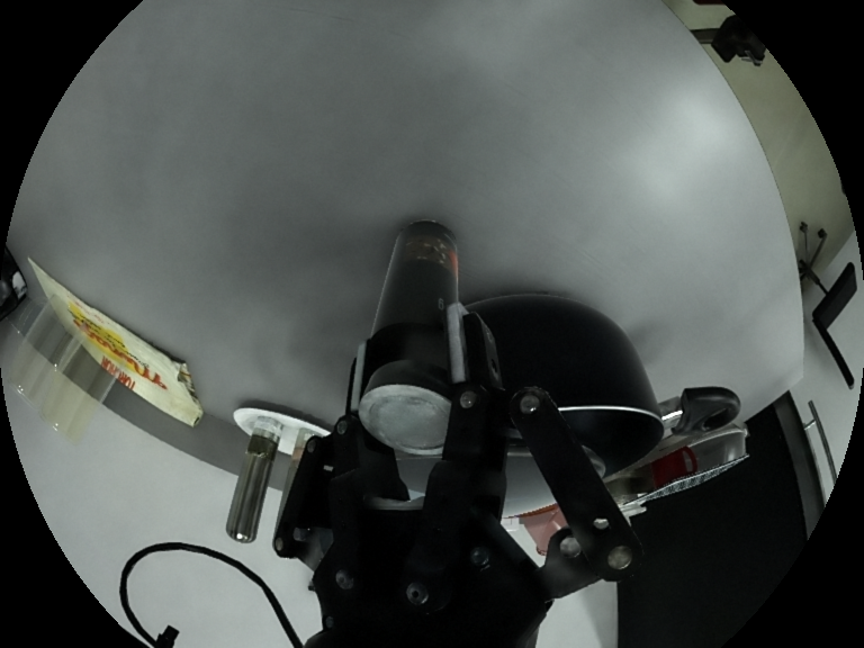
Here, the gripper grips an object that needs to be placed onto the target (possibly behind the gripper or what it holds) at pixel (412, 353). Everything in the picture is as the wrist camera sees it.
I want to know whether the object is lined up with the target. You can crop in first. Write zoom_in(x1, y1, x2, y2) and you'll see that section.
zoom_in(290, 280, 480, 470)
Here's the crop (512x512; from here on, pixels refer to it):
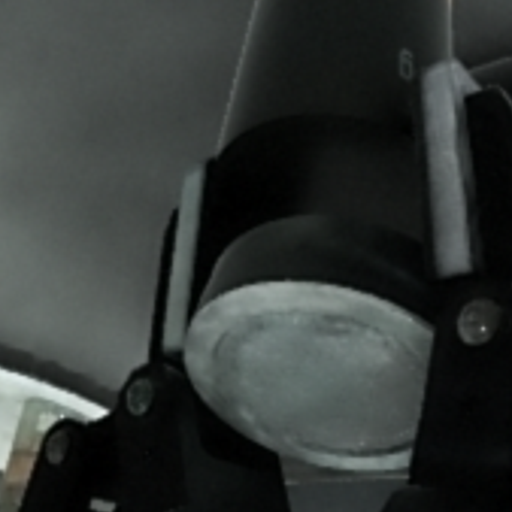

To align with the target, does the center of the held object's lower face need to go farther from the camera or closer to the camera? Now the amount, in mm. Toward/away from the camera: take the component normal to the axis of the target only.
2.8 mm farther

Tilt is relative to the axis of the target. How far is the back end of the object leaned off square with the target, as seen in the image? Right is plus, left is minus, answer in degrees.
-8°

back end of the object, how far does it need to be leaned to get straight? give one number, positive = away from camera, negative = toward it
+11°

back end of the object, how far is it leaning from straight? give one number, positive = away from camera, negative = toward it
-11°
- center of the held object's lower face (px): [345, 321]
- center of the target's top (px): [329, 198]
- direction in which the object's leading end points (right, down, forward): [0.17, -0.56, 0.81]
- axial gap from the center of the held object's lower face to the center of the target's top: 24.0 mm
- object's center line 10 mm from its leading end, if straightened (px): [339, 384]
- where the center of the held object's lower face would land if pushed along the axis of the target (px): [357, 191]
